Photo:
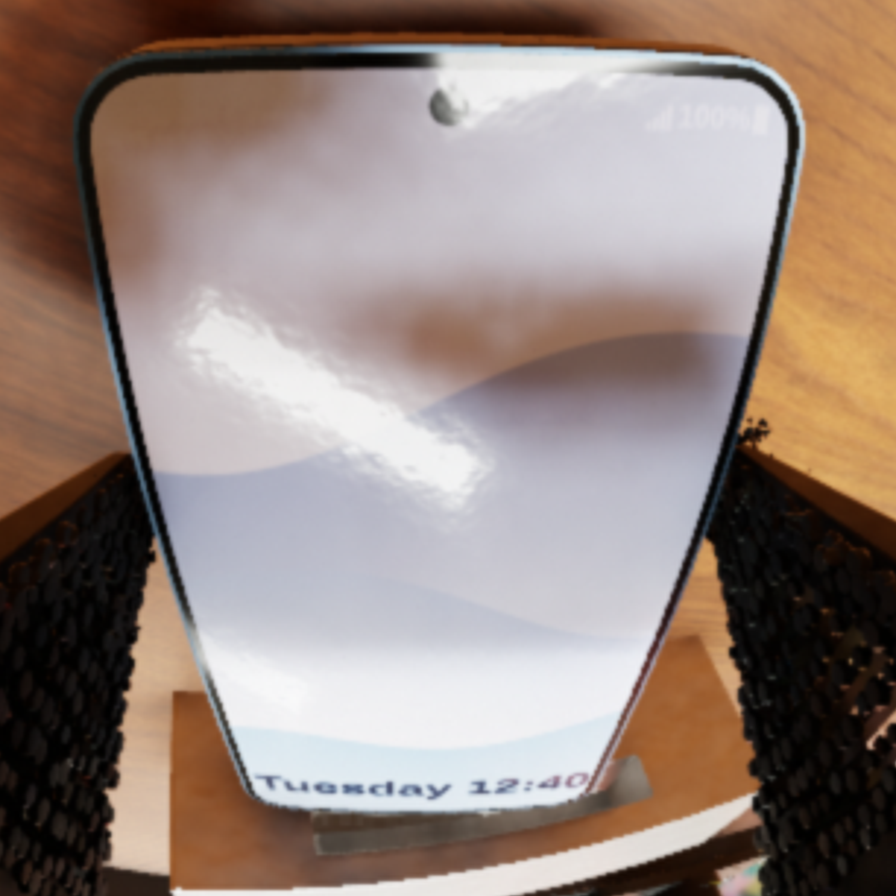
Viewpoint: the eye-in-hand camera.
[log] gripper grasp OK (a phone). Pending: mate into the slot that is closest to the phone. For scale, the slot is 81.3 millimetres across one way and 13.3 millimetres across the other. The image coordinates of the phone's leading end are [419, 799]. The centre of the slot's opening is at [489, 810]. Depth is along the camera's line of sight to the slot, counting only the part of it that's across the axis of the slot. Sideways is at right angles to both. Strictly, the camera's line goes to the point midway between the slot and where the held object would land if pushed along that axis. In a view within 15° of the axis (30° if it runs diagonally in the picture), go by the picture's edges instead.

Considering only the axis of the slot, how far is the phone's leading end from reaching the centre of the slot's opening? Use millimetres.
4.4 mm
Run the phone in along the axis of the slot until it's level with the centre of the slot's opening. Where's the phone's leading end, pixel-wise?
[417, 804]
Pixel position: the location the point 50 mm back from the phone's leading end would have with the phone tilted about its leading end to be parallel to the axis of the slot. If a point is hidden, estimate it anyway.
[453, 710]
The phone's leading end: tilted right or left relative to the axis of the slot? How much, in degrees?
right, 6.3 deg
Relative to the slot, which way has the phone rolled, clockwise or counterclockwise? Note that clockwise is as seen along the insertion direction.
clockwise
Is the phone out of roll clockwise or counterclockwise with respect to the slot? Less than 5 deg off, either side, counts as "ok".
clockwise
